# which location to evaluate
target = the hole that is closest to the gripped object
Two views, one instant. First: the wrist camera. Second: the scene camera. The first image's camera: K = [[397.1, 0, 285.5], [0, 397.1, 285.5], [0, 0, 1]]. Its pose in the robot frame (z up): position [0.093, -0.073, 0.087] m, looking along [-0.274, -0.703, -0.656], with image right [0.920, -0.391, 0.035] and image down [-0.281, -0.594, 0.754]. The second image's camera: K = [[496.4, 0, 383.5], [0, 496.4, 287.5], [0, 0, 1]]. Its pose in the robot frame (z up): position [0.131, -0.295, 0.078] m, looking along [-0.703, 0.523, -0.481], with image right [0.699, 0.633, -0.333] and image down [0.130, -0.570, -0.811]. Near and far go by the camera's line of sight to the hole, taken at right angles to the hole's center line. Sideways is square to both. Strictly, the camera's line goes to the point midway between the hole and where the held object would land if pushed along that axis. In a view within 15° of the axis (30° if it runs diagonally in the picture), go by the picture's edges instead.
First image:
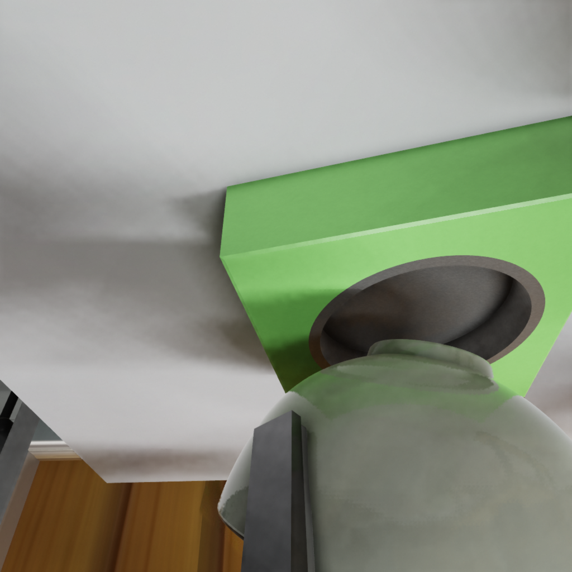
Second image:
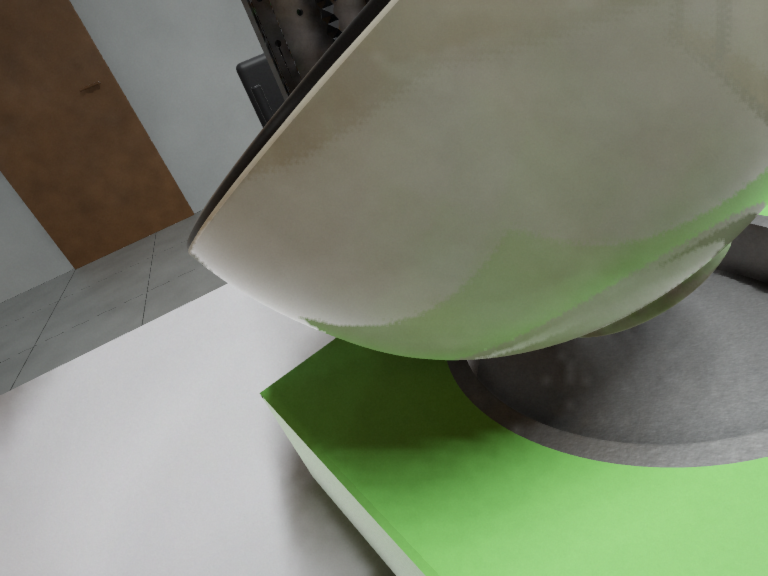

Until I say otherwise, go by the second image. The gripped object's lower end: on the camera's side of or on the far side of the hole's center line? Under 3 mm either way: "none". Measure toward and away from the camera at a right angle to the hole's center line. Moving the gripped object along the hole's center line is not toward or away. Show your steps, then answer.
The second image: leading end at x=628, y=264, hole at x=632, y=302
The first image: leading end at x=428, y=358, hole at x=421, y=335
Let g be the gap along the axis, d the offset away from the second image's camera, and s the offset to the right in the second image
s ≈ 0.1 mm
In the second image it looks 7.8 mm out along the axis: 0.8 g + 0.6 d = 7.8
In the first image it looks 8.2 mm out along the axis: 0.86 g - 0.48 d - 0.2 s = 8.2
Solving: g = 9.6 mm, d = 0.1 mm
So: none
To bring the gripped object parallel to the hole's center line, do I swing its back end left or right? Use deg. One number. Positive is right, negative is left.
26
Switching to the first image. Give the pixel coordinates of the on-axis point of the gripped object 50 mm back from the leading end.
x=407, y=514
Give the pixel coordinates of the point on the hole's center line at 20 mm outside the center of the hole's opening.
x=436, y=385
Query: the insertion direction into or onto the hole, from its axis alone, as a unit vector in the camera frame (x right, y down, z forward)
[-0.03, -0.75, 0.66]
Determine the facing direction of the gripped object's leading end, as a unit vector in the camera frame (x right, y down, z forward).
[0.26, -0.90, 0.36]
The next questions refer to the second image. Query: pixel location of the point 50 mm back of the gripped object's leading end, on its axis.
x=471, y=72
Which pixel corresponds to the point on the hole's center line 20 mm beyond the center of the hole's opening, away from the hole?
x=622, y=220
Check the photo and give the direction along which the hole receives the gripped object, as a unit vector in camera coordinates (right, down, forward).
[0.33, 0.81, 0.48]
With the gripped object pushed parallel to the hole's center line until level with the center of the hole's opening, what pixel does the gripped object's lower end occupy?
x=632, y=302
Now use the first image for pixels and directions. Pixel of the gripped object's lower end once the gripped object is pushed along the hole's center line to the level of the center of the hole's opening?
x=421, y=335
